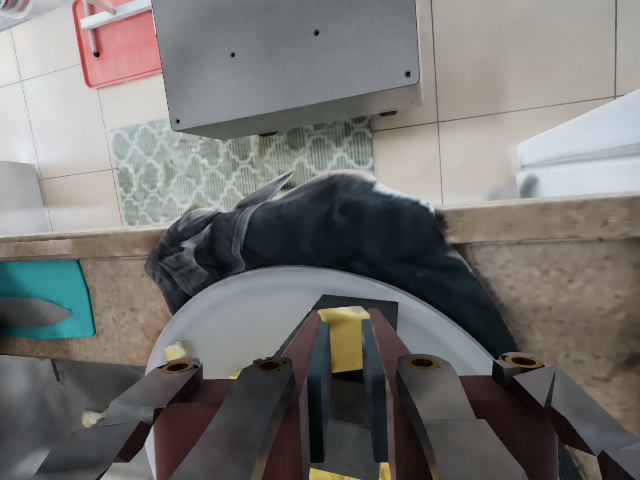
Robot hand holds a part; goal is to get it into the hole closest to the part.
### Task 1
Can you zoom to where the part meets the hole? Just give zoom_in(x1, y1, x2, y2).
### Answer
zoom_in(240, 260, 410, 430)
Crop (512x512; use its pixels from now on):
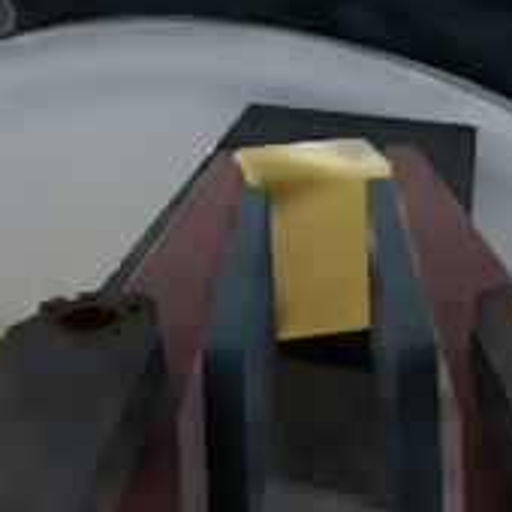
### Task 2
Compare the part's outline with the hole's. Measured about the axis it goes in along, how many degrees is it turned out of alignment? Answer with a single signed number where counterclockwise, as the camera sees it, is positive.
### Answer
+27 degrees
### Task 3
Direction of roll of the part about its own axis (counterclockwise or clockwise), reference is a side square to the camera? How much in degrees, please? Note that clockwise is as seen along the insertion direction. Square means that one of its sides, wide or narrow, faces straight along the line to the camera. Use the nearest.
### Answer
Counterclockwise, 16 degrees
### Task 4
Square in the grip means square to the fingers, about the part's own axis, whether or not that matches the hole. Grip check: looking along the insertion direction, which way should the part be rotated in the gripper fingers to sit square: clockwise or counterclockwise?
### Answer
Clockwise
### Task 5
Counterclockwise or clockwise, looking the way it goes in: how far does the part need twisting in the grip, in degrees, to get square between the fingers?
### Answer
clockwise, 16 degrees
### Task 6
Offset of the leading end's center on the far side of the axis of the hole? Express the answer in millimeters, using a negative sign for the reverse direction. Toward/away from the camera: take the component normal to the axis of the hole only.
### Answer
-10.9
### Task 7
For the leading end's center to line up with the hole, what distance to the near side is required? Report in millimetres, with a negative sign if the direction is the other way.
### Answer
-10.9
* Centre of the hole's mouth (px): [315, 325]
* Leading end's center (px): [315, 309]
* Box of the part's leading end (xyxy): [234, 277, 401, 346]
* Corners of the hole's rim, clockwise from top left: [253, 283], [404, 305], [388, 375], [219, 347]
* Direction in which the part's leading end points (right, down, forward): [0.02, 0.99, 0.14]
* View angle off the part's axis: 62 degrees
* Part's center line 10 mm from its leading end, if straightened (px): [317, 234]
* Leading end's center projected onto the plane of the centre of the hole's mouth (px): [313, 372]
